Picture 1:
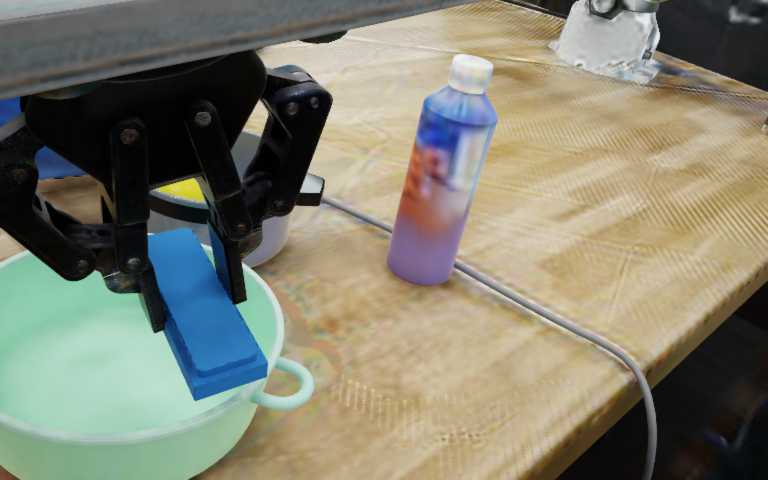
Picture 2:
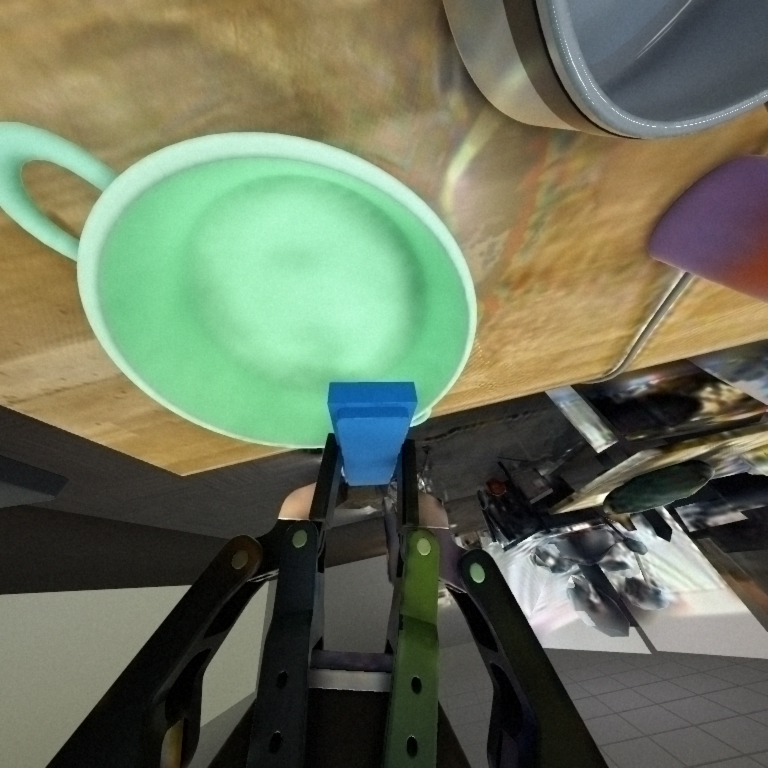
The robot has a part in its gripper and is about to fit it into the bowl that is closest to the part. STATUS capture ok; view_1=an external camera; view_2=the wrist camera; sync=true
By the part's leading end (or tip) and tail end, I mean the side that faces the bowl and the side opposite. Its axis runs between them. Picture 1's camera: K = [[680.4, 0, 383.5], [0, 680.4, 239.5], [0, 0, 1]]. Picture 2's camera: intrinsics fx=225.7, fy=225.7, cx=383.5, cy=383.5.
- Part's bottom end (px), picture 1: (193, 313)
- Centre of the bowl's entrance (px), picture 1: (125, 316)
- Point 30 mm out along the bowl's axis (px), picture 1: (125, 266)
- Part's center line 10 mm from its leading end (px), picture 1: (193, 297)
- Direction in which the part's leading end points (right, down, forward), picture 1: [-0.15, 0.77, 0.62]
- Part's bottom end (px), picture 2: (369, 436)
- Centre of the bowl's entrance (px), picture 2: (319, 372)
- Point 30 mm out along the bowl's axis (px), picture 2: (317, 425)
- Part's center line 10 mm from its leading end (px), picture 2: (370, 454)
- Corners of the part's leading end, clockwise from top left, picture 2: (329, 381), (414, 381), (390, 463), (345, 465)
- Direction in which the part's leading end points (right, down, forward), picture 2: [-0.06, -0.79, 0.61]
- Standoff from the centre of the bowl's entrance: 2.0 cm
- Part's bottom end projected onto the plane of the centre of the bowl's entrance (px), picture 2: (365, 406)
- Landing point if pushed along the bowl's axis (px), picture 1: (191, 346)
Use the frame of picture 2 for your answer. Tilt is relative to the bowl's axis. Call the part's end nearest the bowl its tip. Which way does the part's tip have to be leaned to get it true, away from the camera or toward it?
Away
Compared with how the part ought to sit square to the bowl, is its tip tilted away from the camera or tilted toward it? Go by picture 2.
Toward it
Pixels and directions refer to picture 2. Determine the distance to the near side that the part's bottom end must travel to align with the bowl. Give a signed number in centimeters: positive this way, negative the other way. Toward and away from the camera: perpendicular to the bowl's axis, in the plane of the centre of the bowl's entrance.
+3.1
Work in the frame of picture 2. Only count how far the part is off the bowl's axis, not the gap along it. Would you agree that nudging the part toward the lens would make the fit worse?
No
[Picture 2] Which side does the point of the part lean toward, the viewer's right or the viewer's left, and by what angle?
The viewer's right, 6°
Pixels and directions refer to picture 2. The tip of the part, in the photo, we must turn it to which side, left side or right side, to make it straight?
left
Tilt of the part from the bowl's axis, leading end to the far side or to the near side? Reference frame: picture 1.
Far side
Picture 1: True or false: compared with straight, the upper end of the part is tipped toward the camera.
True
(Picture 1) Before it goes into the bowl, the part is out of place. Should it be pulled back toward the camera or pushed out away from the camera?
Pushed out
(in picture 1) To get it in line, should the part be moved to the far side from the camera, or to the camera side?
To the far side from the camera, 23 mm.
